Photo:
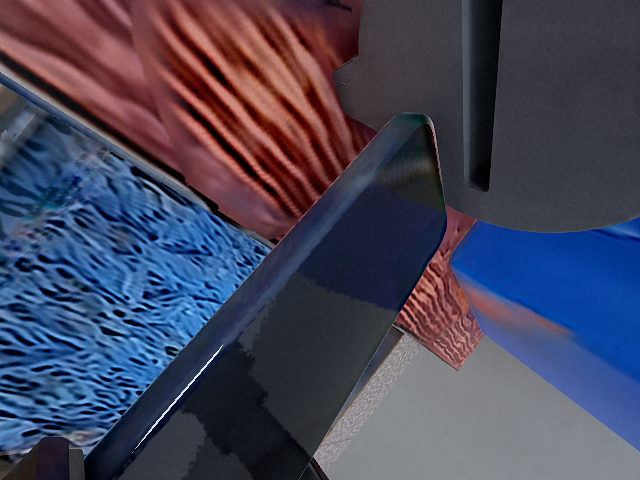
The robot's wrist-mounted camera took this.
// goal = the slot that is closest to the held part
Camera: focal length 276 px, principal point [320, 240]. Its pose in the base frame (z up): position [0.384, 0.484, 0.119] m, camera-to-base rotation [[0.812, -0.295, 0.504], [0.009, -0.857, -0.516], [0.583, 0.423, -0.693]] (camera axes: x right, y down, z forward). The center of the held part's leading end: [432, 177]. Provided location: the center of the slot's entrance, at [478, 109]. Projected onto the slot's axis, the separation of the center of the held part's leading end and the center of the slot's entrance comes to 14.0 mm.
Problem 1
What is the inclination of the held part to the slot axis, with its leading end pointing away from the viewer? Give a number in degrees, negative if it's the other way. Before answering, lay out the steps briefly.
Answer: If it were straight, the held part would be seen about 54° from end-on
It's seen about 54° from end-on
Its back end leans 54 - 54 = 0°
=> 0
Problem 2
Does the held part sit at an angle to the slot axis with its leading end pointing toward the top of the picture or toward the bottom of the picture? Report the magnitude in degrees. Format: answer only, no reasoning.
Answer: 10° up
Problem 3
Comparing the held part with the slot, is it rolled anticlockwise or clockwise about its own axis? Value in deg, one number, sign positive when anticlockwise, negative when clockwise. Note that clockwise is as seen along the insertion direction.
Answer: -1
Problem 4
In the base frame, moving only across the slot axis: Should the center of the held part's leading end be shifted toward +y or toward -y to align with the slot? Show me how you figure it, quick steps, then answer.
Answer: Move toward the bottom of the picture ≈ -6.2 mm, along [0.30, -0.57, 0.76]
Move away from the viewer ≈ -19.8 mm, along [0.36, -0.68, -0.64]
y: -6.2 × -0.57 + -19.8 × -0.68 = 17.0 mm
=> +y
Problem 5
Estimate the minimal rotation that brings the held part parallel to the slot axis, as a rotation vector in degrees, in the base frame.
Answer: [4, -7, -6]
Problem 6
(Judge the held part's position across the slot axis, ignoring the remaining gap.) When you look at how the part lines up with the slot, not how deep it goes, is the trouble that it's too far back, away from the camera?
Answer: Yes
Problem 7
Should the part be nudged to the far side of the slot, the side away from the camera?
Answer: No
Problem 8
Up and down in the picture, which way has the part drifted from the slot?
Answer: Down
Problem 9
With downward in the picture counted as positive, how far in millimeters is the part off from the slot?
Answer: +6.2 mm
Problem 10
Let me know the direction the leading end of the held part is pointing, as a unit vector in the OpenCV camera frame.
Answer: [0.59, -0.77, 0.24]
